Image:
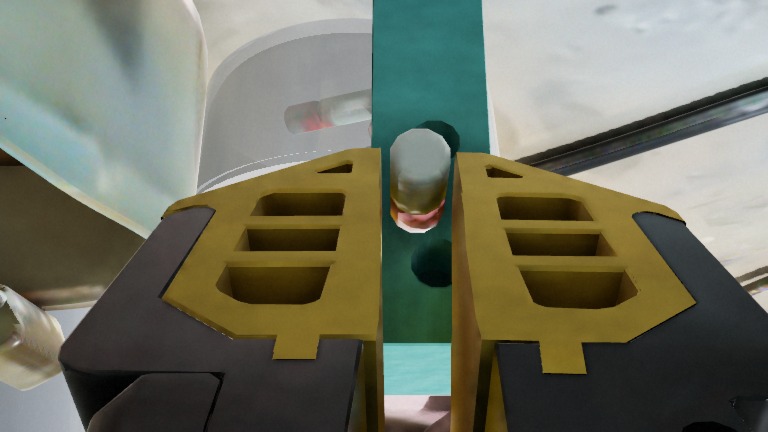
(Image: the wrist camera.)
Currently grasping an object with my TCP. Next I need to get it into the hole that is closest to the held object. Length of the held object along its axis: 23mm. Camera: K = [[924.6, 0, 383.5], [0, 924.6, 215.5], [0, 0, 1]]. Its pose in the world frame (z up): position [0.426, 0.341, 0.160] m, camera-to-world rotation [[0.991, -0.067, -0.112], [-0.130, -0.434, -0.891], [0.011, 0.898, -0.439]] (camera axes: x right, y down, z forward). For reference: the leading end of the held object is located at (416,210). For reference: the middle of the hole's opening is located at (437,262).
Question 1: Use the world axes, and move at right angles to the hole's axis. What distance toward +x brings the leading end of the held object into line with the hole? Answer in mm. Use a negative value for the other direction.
4
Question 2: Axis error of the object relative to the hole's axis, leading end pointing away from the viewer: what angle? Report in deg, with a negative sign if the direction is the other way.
7
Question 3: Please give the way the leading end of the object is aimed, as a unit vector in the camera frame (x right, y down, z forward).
[0.01, 0.33, 0.94]
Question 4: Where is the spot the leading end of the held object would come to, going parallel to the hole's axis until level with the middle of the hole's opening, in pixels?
(415,237)
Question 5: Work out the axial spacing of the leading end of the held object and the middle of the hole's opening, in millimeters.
10 mm
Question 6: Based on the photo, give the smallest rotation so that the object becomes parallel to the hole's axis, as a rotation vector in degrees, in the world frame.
[-7, 1, 0]
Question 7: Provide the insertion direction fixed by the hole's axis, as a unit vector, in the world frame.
[-0.12, -0.99, 0.00]
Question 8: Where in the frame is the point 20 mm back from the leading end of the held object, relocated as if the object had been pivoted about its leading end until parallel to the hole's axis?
(420,145)
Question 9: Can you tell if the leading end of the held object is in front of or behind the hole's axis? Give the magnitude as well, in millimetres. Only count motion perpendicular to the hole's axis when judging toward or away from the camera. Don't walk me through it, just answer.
Behind, 4 mm
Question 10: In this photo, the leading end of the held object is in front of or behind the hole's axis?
Behind
